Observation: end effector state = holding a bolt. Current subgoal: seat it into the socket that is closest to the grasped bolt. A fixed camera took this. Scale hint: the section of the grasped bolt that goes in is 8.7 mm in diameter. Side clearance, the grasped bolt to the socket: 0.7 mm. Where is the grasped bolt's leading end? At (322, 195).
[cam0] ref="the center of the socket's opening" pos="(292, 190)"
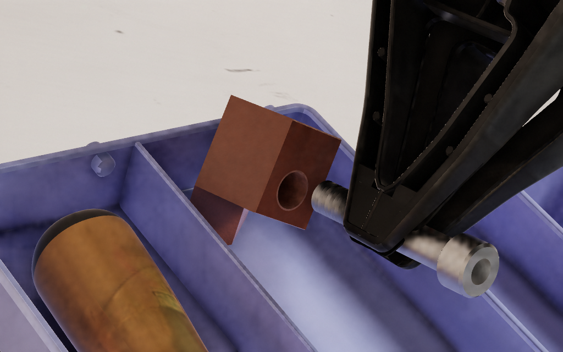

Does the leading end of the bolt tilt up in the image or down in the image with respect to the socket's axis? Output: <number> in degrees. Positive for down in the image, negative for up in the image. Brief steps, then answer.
Leading end at (322, 195)
50 mm back along its center line: (462, 263)
If it were straight, that would be at (465, 257)
The difference has a component of 6.3 px down in the image
At about 4.23 px/mm, that's 6.3 / 4.23 = 1.5 mm
Its back end leans asin(1.5 / 50) = 2° that way, so its leading end points up in the image
Final answer: -2

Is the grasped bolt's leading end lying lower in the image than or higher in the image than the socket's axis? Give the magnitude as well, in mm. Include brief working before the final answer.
Leading end at (322, 195), socket at (292, 190)
Gap along the axis ≈ 10.2 mm
Pushed straight in, it lands at (295, 184)
Its miss has a component of 7.1 px up in the image
Scale that way ≈ 3.84 px/mm
Offset = 7.1 / 3.84 = 1.8 mm
Final answer: 1.8 mm higher
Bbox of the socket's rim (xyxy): [277, 172, 306, 209]
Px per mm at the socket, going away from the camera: 2.6
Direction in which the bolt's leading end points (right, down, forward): [-0.65, -0.31, 0.69]
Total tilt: 2°
